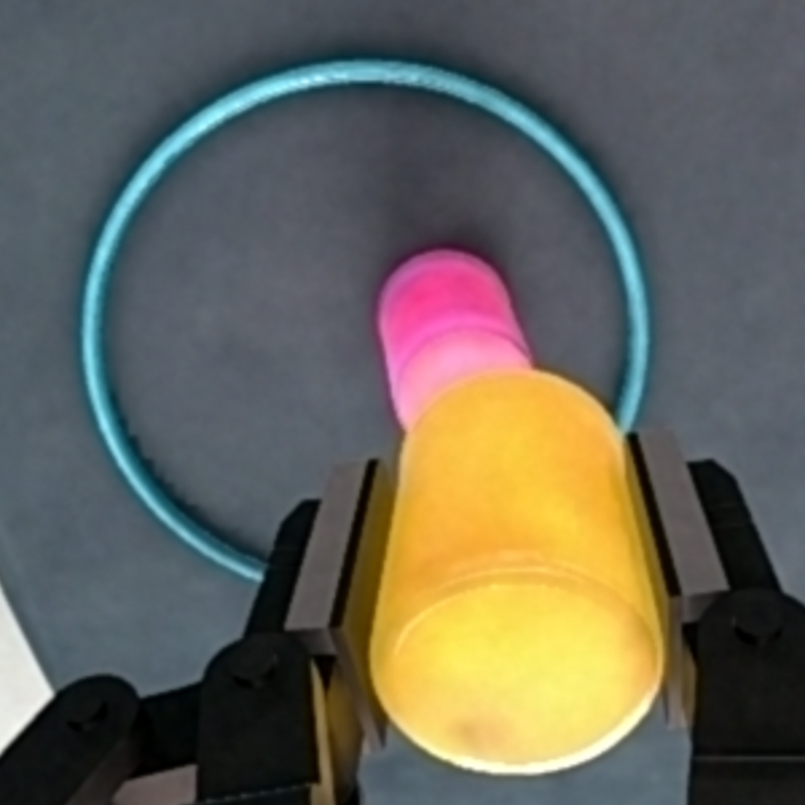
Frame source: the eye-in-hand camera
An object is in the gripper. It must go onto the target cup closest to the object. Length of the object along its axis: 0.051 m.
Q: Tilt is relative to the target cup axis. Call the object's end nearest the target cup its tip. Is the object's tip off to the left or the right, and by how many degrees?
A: The right, 8.5°

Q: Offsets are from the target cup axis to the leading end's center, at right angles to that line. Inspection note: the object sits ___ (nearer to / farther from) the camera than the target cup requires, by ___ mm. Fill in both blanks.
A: Farther from, 3 mm

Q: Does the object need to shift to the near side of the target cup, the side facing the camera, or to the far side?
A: near

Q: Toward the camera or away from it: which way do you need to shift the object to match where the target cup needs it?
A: Toward

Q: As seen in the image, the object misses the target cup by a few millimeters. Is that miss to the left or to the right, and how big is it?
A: To the right, 3 mm

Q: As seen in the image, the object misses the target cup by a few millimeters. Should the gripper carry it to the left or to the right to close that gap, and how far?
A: To the left, 3 mm

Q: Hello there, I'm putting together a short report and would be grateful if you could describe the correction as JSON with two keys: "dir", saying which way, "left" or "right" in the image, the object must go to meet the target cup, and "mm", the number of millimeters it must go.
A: {"dir": "left", "mm": 3}
